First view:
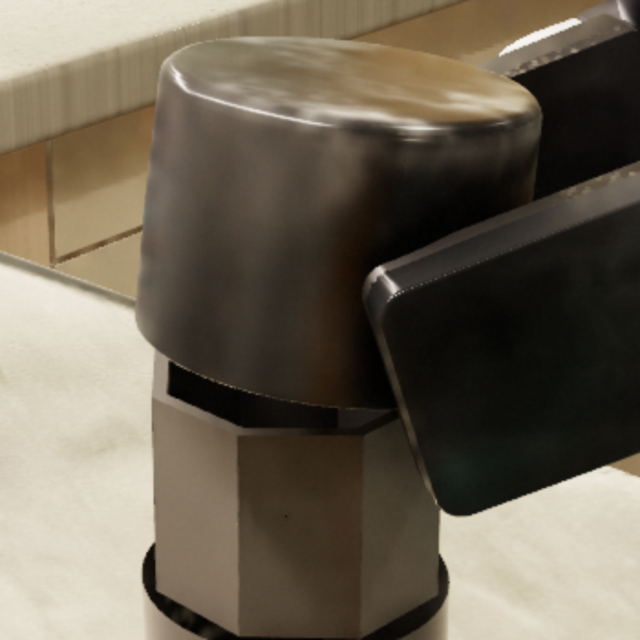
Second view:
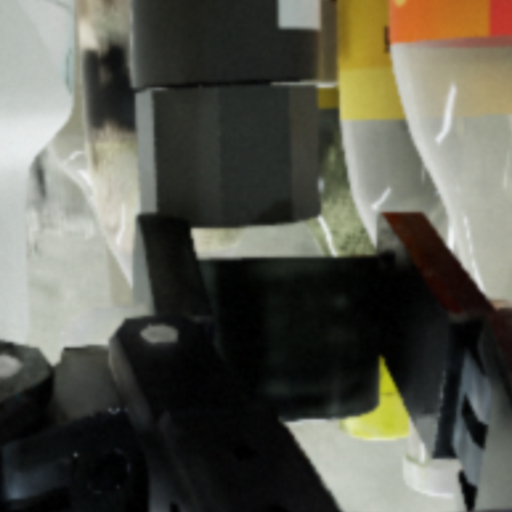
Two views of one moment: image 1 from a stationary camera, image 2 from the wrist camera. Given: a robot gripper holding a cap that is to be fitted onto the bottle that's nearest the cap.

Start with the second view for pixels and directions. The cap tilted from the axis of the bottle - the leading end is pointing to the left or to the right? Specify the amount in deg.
Right, 1°
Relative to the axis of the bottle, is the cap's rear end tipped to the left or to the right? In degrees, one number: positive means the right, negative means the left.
-1
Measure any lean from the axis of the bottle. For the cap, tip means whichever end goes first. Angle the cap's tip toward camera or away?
toward
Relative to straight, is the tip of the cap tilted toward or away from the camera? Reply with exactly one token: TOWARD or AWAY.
AWAY
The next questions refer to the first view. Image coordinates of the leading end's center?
[319, 338]
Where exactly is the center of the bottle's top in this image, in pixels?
[294, 371]
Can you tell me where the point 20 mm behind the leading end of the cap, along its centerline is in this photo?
[347, 124]
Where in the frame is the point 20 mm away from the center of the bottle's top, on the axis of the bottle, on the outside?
[294, 171]
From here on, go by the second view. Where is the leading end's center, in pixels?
[273, 256]
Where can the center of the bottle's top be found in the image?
[229, 219]
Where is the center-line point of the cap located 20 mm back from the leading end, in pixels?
[276, 382]
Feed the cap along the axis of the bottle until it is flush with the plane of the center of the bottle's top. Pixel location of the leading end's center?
[272, 217]
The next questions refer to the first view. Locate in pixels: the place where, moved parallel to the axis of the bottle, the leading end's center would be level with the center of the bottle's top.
[319, 401]
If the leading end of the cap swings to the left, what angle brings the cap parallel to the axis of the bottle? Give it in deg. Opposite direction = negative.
-7
